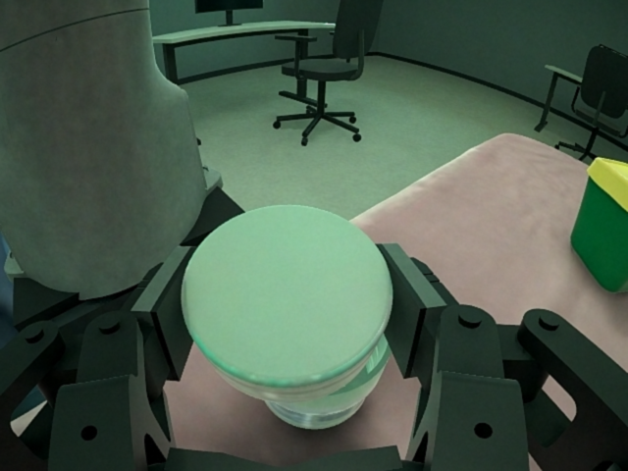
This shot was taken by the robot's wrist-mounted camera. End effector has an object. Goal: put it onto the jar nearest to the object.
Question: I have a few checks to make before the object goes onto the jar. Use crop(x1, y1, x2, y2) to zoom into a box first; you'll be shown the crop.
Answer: crop(50, 81, 440, 471)
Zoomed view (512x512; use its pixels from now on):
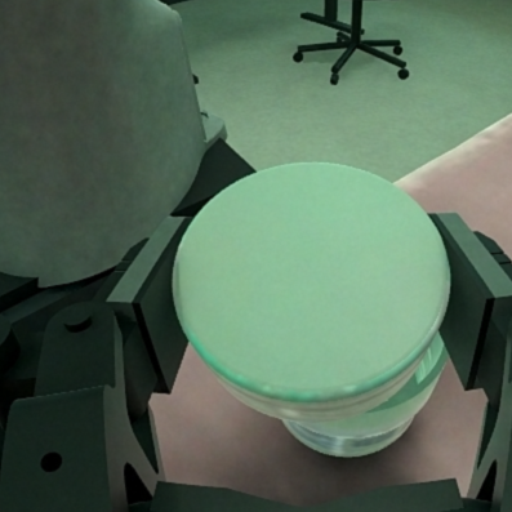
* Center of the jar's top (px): (352, 318)
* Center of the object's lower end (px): (312, 305)
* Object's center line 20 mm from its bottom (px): (309, 257)
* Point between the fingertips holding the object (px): (311, 256)
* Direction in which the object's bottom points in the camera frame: [-0.04, 0.66, 0.75]
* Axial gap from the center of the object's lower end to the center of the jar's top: 8 mm
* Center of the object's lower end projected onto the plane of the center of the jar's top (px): (313, 323)
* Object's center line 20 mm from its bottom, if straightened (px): (310, 245)
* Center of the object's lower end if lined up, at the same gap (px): (353, 300)
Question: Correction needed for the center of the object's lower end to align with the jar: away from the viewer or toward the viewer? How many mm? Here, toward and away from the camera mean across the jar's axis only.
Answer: Away, 2 mm
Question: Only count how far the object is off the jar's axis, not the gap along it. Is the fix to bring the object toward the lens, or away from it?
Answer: Away from the lens, 2 mm.
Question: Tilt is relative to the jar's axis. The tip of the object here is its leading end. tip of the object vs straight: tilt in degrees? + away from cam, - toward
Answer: +9°
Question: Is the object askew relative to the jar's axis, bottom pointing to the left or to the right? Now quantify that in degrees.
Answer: 0°
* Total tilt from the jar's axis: 9°
